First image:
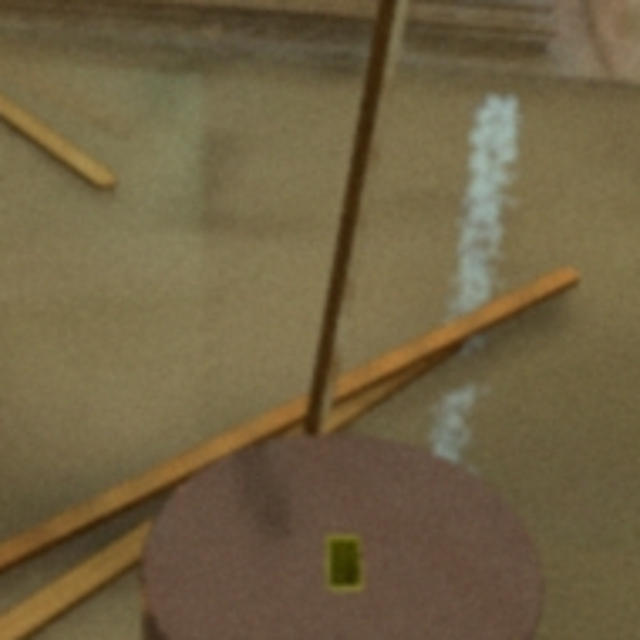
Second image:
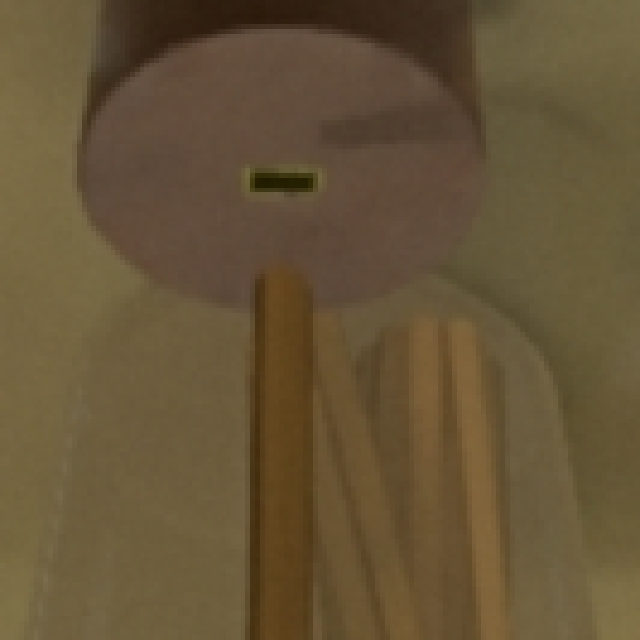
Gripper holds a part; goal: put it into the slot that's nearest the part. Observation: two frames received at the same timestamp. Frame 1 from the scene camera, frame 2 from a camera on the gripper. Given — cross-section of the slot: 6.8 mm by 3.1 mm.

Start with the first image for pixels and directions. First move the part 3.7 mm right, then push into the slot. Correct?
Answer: No. Tilt the part's tail end 5 deg left, pivoting on its leading end. Turn it 18 deg counterclockwise, as seen from its tail end. Then make that move, and slide it straight in.
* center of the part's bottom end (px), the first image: [315, 430]
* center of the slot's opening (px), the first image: [344, 561]
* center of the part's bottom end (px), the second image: [283, 271]
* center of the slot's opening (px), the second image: [282, 182]
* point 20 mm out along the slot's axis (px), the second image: [279, 318]
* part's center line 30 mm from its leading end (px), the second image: [280, 540]
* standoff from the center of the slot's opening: 17.3 mm
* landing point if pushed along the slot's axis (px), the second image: [285, 155]
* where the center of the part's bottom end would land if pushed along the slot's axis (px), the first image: [307, 559]

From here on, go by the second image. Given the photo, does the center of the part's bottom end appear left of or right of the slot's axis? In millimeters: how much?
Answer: right, 0.2 mm
